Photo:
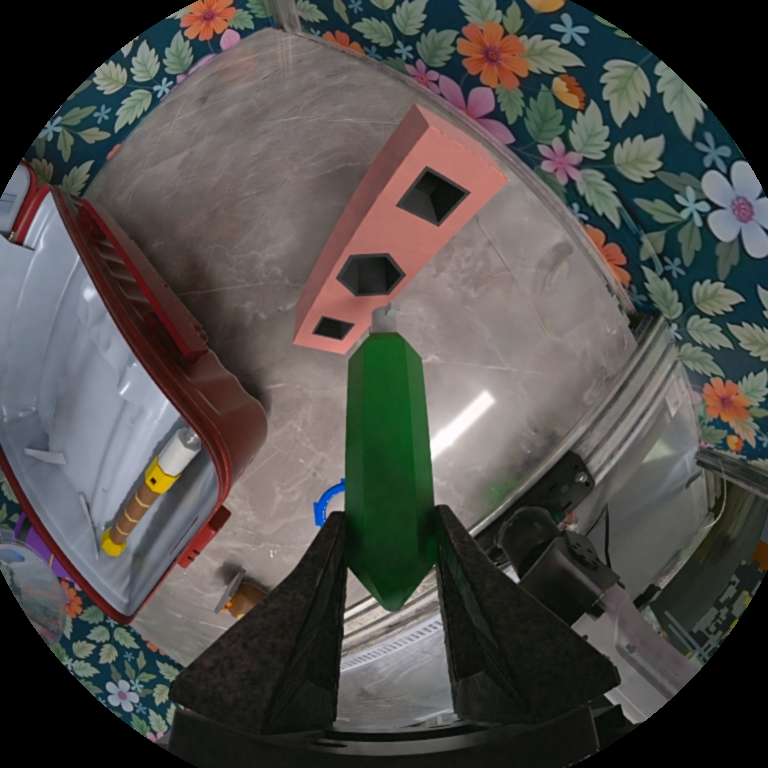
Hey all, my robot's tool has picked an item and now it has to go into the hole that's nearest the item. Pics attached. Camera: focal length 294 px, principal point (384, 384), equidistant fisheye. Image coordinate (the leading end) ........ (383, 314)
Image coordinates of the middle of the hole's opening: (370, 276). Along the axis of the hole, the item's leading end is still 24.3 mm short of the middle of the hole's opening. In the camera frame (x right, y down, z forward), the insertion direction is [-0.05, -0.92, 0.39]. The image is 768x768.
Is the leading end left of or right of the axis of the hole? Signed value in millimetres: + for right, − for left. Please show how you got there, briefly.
Leading end at (383, 314), hole at (370, 276)
Gap along the axis ≈ 24.3 mm
Pushed straight in, it lands at (381, 278)
Its miss has a component of 10.6 px right
Scale that way ≈ 1.89 px/mm
Offset = 10.6 / 1.89 = 5.6 mm
Answer: 5.6
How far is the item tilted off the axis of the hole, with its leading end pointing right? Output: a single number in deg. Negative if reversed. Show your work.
Leading end at (383, 314)
50 mm back along its center line: (386, 409)
If it were straight, that would be at (389, 413)
The difference has a component of 2.6 px left
At about 2.48 px/mm, that's 2.6 / 2.48 = 1.0 mm
Its tail end leans asin(1.0 / 50) = 1° that way, so its leading end points right
Answer: 1
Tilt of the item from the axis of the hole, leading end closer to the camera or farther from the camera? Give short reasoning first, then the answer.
If it were straight, the item would be seen about 53° from end-on
It's seen about 48° from end-on
Its tail end leans 53 - 48 = 5° closer to the camera, so its leading end points farther from the camera
Answer: Farther
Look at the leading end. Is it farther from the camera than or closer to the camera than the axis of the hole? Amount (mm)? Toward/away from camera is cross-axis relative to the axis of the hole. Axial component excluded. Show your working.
Leading end at (383, 314), hole at (370, 276)
Gap along the axis ≈ 24.3 mm
Pushed straight in, it lands at (381, 278)
Its miss has a component of 2.6 px farther from the camera
Scale that way ≈ 1.28 px/mm
Offset = 2.6 / 1.28 = 2.0 mm
Answer: 2.0 mm farther
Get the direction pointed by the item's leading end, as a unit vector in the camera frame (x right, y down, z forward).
[-0.02, -0.88, 0.48]
